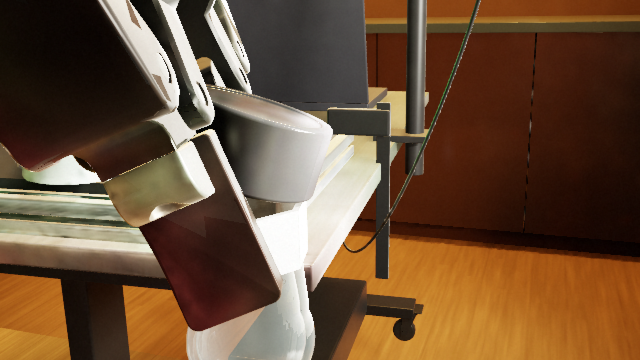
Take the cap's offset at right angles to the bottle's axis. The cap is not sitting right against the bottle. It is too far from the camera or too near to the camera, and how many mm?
Too far from the camera, by 2.7 mm.

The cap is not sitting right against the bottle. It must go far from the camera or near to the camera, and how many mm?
Near to the camera, by 2.7 mm.

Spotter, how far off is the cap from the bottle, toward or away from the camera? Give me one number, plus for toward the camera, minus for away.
-2.7 mm

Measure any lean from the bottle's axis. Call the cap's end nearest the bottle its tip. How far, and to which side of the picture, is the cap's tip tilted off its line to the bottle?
18° to the left

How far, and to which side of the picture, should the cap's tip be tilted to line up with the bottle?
18° to the right
